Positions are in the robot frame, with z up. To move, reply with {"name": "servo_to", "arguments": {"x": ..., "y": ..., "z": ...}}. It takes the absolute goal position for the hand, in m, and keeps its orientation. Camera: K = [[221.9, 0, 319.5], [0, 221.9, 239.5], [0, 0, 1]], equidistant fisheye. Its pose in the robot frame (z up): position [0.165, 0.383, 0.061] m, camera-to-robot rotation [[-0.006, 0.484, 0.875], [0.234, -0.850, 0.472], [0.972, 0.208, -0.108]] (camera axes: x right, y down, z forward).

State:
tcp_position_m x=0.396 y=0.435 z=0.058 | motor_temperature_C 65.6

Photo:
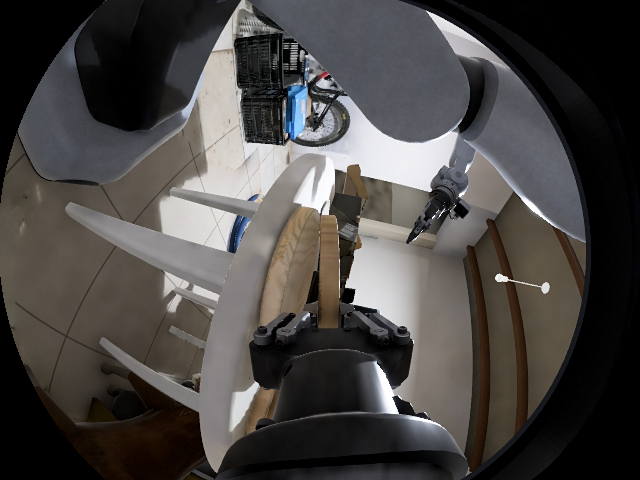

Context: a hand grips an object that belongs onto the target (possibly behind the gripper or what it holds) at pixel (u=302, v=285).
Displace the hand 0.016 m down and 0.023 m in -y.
{"name": "servo_to", "arguments": {"x": 0.396, "y": 0.412, "z": 0.042}}
